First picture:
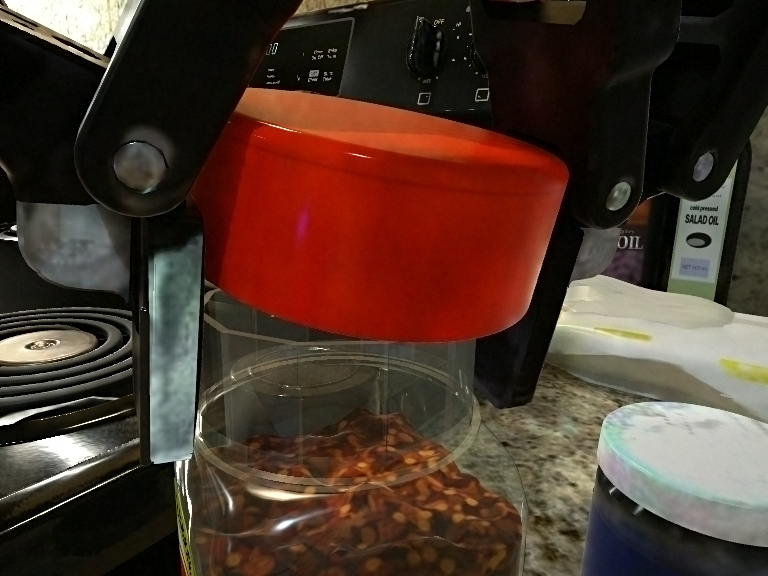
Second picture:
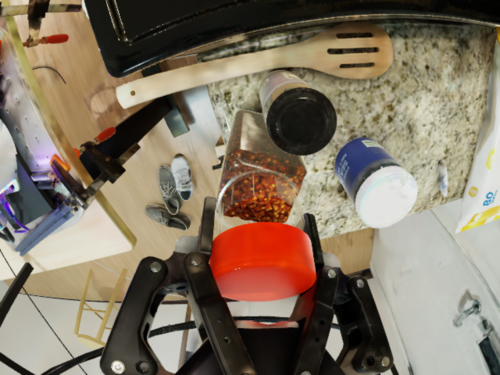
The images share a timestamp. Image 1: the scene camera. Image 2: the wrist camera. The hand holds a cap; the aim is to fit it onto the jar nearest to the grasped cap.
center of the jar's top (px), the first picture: (337, 299)
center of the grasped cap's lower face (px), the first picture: (363, 257)
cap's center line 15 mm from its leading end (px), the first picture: (380, 169)
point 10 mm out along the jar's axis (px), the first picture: (337, 245)
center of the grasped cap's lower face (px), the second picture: (261, 250)
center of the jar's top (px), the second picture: (261, 229)
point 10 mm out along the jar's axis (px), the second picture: (261, 242)
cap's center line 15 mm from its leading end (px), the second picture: (262, 275)
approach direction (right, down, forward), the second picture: [0.00, -0.54, 0.84]
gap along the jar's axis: 9 mm
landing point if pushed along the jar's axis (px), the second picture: (260, 239)
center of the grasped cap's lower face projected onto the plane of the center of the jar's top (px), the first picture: (363, 308)

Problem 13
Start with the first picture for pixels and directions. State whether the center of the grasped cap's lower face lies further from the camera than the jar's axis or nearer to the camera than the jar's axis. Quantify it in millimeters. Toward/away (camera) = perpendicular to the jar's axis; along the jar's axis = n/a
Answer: 6 mm nearer

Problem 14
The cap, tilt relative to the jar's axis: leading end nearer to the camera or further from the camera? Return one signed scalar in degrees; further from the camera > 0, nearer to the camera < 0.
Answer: 10.3

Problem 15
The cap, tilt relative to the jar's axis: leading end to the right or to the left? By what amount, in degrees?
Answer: 8.8° left

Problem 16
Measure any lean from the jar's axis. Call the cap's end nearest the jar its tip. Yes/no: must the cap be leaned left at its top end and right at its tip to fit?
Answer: yes
